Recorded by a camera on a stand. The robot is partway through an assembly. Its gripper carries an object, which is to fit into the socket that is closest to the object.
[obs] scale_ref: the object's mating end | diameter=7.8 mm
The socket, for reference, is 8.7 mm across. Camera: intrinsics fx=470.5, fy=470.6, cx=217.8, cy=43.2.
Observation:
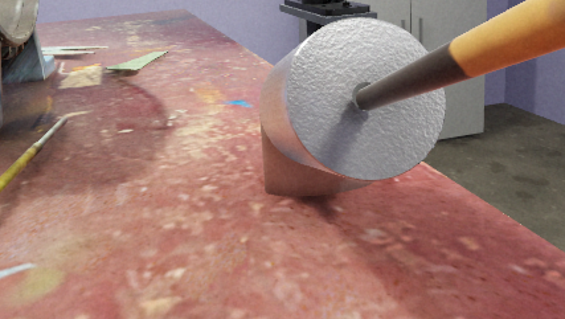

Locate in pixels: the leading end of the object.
(364, 100)
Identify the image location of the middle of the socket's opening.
(366, 96)
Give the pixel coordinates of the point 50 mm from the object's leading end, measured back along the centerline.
(465, 57)
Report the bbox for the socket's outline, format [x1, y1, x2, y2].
[352, 81, 380, 111]
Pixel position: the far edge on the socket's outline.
(380, 93)
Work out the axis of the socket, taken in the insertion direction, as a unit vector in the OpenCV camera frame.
[-0.05, 0.18, 0.98]
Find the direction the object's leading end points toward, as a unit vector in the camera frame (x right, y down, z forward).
[-0.10, 0.28, 0.95]
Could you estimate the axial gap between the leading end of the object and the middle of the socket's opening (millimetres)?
1.2 mm
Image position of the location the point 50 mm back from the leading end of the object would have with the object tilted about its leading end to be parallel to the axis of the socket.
(456, 84)
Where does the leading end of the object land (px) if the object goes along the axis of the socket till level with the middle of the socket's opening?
(362, 100)
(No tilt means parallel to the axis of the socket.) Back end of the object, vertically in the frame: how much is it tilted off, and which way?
5.5°, up
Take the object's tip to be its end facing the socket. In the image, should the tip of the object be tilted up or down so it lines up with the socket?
up
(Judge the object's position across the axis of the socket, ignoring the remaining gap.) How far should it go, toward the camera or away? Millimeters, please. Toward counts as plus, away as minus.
-1.4 mm
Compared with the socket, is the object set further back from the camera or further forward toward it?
Further forward
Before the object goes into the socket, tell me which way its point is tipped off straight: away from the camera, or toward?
Toward
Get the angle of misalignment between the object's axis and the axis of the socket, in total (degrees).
6.8°
